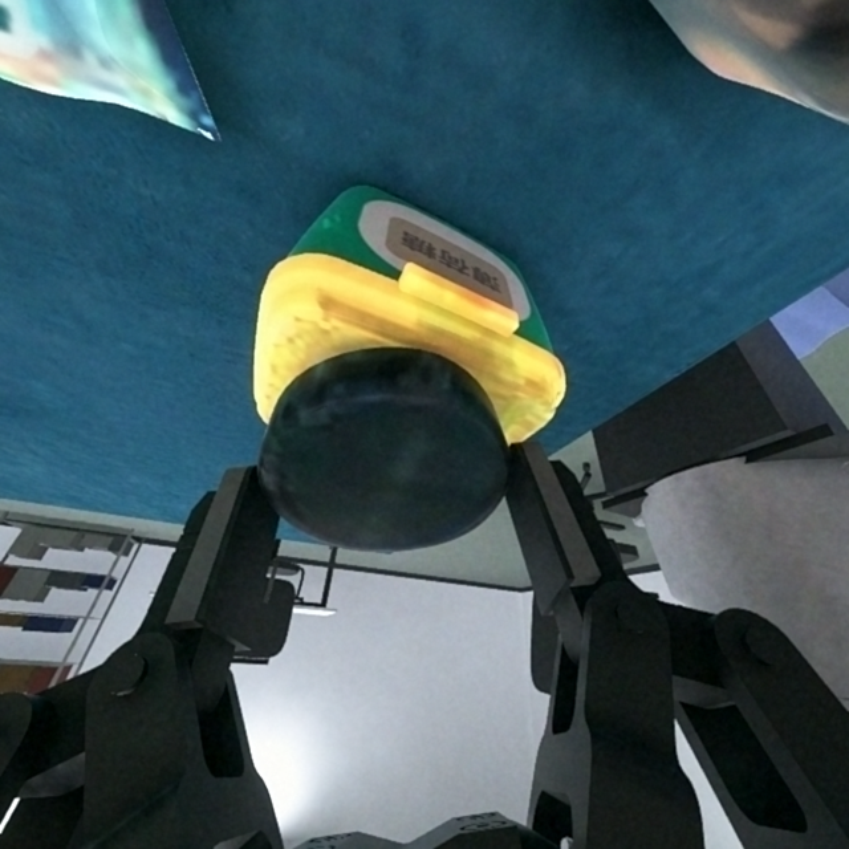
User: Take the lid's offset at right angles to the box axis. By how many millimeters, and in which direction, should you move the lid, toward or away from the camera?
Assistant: 3.1 mm away from the camera
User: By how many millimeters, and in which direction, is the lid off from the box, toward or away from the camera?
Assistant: 3.1 mm toward the camera
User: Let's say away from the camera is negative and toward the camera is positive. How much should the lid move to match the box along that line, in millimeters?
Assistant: -3.1 mm
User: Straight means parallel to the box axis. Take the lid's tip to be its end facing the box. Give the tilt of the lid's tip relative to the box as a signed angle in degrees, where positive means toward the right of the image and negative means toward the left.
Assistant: -7°
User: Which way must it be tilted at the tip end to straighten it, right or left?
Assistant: right
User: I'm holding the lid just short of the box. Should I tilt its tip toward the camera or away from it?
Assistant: Toward the camera.
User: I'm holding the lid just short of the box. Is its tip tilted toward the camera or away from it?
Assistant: Away from the camera.
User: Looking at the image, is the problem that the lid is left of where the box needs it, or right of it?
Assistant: It's left of it.
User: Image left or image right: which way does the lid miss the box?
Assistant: Image left
